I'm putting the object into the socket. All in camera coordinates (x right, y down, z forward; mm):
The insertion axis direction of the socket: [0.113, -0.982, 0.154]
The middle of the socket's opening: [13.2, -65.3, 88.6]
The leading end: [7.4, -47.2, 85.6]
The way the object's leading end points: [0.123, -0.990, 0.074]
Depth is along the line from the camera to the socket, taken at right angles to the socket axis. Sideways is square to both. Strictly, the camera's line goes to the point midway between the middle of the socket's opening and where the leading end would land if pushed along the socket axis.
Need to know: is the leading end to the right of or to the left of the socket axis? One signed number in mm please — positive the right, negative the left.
-3.6
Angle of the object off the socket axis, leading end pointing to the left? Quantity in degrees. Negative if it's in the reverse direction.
-1
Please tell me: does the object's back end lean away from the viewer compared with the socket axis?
yes
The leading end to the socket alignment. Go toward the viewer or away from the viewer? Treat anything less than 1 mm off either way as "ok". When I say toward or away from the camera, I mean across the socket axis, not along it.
ok
